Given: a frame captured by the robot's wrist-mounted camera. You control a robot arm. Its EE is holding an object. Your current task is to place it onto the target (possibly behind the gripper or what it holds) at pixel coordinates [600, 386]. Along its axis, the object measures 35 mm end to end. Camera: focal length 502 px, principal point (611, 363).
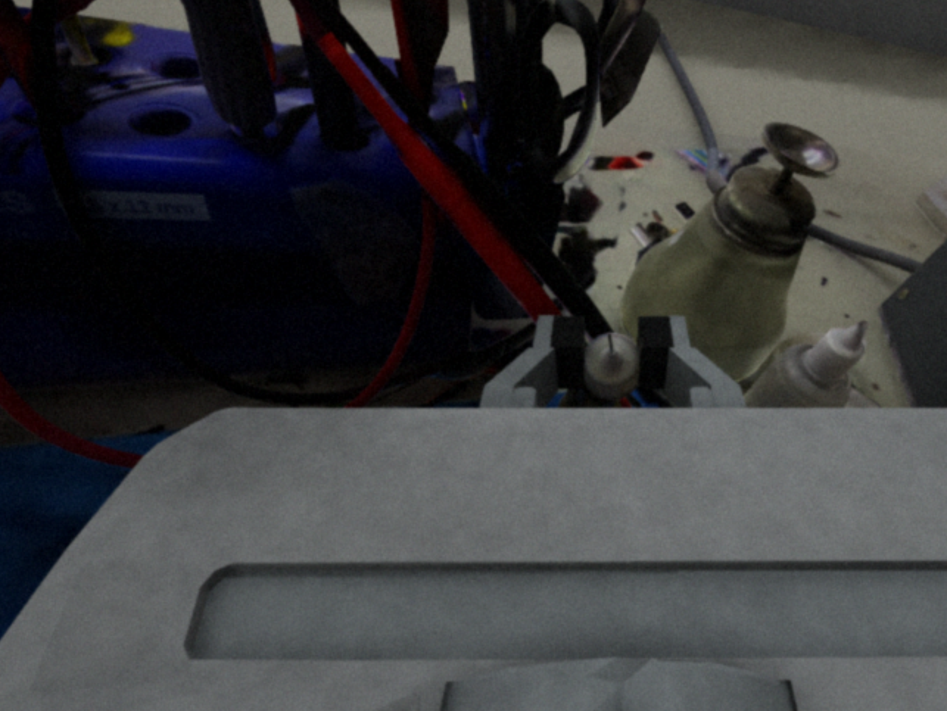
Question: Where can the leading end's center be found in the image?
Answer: (611, 370)

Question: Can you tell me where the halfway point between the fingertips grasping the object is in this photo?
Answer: (611, 328)

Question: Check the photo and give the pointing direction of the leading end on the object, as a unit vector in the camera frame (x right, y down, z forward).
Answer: [-0.01, 0.30, 0.95]

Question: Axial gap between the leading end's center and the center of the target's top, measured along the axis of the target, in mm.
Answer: 4.9 mm

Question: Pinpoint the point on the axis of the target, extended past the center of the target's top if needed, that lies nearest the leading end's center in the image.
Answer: (604, 378)

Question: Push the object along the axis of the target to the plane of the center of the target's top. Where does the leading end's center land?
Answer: (607, 379)

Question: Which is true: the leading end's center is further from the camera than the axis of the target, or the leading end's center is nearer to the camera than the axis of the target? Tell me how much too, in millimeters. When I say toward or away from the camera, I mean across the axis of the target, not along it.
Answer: Further, 3.9 mm

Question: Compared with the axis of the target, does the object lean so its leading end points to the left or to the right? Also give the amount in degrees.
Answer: Right, 7 degrees

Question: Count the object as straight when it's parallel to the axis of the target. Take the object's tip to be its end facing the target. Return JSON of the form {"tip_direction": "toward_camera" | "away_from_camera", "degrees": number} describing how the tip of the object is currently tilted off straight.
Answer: {"tip_direction": "away_from_camera", "degrees": 24}

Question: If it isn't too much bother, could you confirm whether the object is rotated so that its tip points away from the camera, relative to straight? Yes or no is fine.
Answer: Yes
